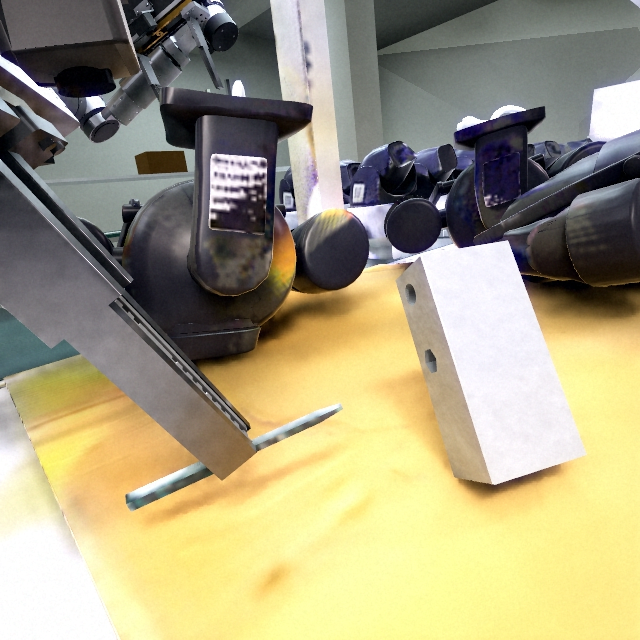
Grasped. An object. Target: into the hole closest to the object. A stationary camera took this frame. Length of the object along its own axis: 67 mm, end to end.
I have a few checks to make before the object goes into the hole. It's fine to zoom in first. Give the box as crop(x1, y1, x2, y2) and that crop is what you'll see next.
crop(220, 280, 460, 520)
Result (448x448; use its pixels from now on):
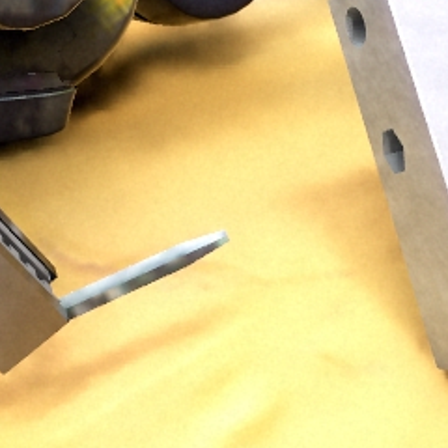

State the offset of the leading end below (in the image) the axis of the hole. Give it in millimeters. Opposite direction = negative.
7

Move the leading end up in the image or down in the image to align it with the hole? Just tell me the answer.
Up

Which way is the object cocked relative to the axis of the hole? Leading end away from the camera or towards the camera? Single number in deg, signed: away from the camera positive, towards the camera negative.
-6
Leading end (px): (226, 235)
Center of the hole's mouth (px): (393, 151)
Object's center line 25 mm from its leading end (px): (87, 299)
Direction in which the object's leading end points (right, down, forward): [0.91, -0.38, 0.16]
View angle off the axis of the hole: 63°
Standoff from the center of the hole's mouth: 33 mm
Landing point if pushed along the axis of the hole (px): (400, 192)
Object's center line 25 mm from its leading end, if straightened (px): (79, 272)
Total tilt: 12°
